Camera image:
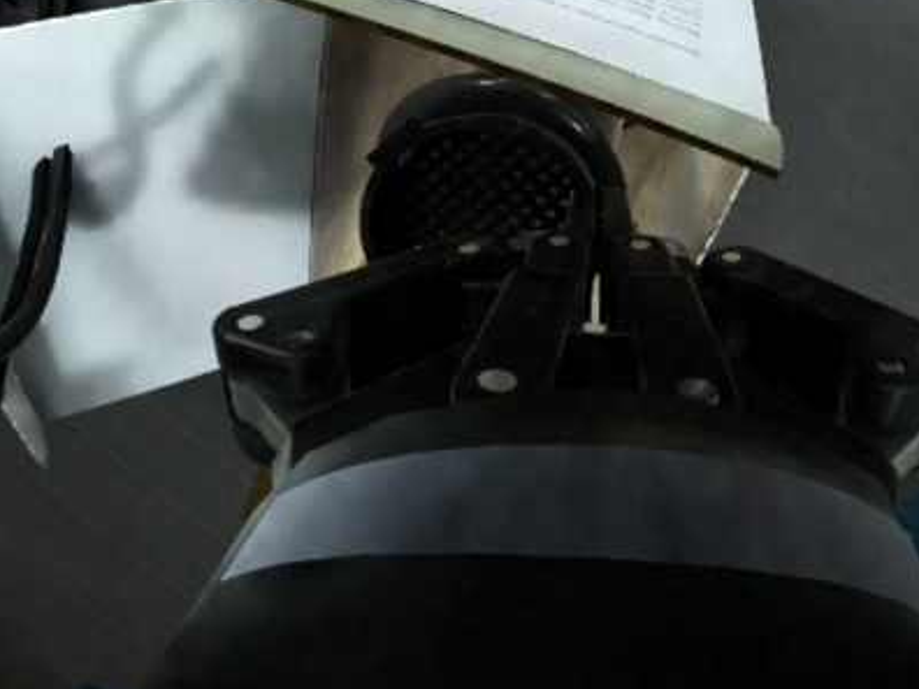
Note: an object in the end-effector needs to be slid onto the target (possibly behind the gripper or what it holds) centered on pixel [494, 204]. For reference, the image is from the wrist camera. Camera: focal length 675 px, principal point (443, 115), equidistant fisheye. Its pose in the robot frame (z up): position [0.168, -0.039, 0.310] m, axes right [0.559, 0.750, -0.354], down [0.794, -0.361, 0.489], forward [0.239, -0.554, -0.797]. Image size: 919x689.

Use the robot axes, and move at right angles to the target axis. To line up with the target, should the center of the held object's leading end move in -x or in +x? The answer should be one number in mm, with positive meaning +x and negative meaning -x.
+3.5
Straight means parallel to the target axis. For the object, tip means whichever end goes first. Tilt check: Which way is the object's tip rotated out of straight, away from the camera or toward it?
The tip is rotated 13° away from the camera.
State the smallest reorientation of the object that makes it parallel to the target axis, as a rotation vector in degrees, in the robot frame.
[8, 11, 0]
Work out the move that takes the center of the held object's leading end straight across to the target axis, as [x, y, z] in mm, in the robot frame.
[3.5, -5.8, 0.0]
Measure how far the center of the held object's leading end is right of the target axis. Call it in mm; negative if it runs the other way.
+0.5
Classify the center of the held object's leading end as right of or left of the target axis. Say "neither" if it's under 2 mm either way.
neither
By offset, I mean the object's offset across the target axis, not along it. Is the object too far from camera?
No
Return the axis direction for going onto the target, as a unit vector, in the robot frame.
[0.00, 0.00, -1.00]
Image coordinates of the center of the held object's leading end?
(491, 214)
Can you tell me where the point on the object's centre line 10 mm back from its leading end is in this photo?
(481, 228)
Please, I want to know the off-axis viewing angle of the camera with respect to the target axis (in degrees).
41 degrees
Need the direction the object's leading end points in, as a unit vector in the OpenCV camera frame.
[0.35, -0.27, 0.90]
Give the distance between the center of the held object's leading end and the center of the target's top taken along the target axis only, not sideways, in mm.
11.9 mm
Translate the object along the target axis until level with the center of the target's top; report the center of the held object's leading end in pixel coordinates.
(503, 190)
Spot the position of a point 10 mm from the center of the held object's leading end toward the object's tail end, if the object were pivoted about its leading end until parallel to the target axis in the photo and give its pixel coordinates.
(480, 235)
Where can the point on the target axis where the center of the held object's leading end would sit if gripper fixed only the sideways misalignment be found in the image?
(482, 228)
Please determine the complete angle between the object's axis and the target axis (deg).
14 degrees
